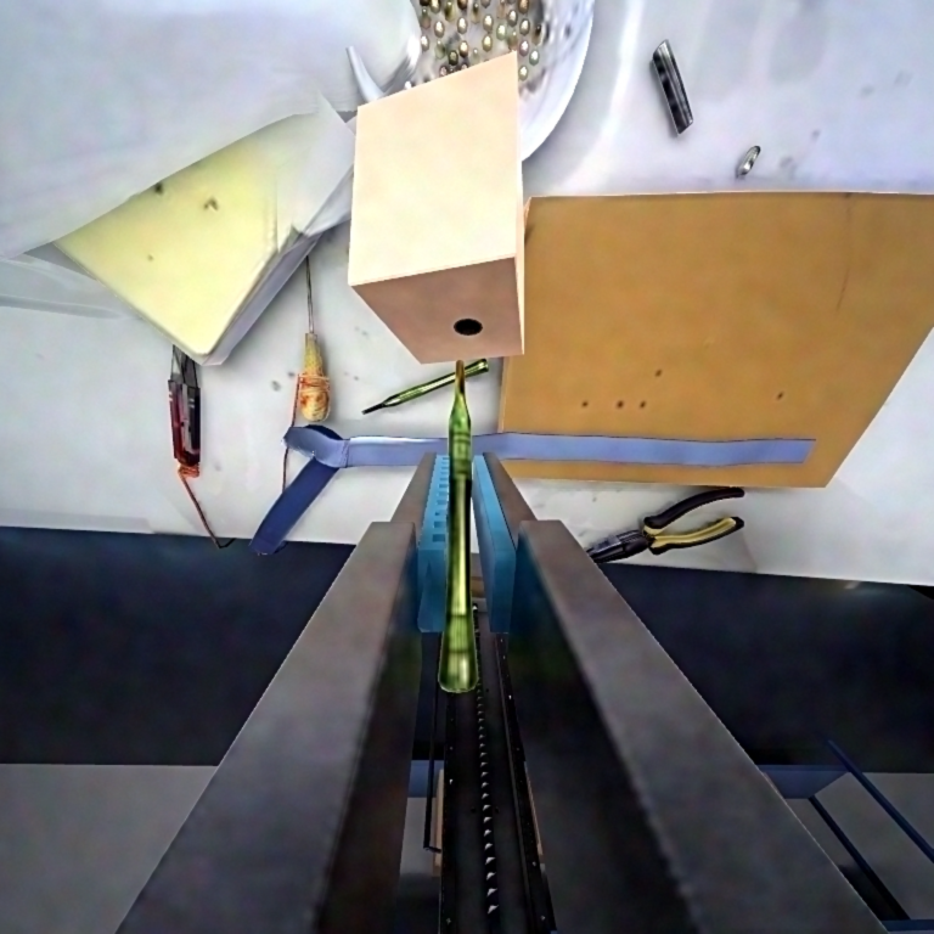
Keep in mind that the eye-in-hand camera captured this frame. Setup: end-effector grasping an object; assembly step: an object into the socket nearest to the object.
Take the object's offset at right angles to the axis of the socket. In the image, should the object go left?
No
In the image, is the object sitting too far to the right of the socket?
No
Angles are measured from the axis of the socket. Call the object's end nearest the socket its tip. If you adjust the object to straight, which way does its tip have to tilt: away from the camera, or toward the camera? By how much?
Toward the camera, 15 degrees
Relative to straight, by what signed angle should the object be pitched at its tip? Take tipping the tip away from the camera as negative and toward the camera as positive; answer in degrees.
+15°
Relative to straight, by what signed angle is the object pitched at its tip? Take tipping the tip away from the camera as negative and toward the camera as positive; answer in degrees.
-15°
